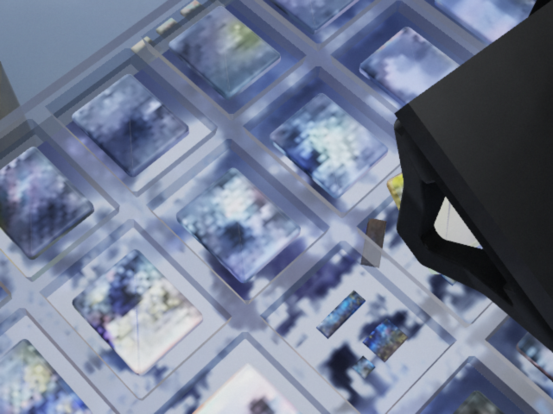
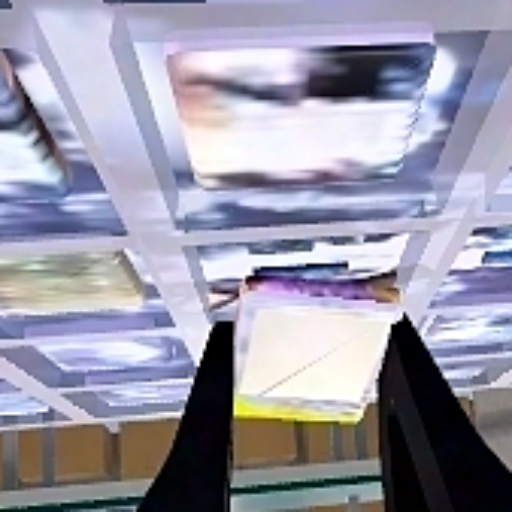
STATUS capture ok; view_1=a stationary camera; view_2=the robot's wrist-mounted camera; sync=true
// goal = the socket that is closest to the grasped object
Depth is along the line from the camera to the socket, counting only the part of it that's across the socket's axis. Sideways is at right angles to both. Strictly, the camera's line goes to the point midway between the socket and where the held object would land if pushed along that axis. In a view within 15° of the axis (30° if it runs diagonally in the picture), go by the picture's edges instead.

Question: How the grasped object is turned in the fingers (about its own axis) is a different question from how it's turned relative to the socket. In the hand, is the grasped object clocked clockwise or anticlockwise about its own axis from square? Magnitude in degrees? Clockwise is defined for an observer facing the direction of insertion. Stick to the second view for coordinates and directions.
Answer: Clockwise, 7°

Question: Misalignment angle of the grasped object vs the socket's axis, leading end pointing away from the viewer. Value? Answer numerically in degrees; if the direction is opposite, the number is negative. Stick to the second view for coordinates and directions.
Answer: 28

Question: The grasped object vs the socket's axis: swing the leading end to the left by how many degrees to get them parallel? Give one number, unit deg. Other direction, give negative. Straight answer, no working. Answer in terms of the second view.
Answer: 0

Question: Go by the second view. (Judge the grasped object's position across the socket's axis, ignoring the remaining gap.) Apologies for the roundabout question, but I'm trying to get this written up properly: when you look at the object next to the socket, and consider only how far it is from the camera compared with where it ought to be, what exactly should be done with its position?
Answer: Move it closer to the camera

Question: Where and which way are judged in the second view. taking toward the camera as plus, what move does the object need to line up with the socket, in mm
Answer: +6.8 mm

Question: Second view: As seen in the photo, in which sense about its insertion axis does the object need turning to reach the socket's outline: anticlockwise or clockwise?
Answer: anticlockwise

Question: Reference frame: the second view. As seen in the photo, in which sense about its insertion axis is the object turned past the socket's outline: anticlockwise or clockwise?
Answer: clockwise

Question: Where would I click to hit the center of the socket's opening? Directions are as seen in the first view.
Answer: x=449, y=237

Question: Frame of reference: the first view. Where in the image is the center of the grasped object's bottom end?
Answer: x=439, y=210

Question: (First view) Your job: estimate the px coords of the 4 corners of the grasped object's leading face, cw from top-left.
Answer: x=383, y=182, x=447, y=145, x=493, y=237, x=430, y=276

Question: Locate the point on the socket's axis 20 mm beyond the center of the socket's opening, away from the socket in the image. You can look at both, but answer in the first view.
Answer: x=463, y=208

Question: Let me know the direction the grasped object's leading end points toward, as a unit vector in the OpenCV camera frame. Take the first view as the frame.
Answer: [-0.36, 0.11, 0.93]

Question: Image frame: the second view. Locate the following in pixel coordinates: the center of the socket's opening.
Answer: x=306, y=283

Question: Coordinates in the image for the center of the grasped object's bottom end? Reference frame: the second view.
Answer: x=306, y=342

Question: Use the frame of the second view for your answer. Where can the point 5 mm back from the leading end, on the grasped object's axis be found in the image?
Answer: x=308, y=364

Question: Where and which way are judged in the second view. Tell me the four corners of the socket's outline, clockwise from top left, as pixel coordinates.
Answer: x=180, y=245, x=434, y=229, x=396, y=311, x=208, y=325

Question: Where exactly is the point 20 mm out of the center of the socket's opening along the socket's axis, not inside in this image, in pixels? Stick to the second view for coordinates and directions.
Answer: x=316, y=400

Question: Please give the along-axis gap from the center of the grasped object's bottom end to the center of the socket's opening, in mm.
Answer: 8.6 mm

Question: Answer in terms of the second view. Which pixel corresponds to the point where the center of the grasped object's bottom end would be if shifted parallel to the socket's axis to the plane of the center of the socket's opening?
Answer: x=302, y=295

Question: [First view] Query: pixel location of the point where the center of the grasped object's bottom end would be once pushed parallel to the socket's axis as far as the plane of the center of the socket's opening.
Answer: x=434, y=222

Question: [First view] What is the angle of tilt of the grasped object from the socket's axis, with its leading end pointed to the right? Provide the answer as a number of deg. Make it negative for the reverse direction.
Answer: -27
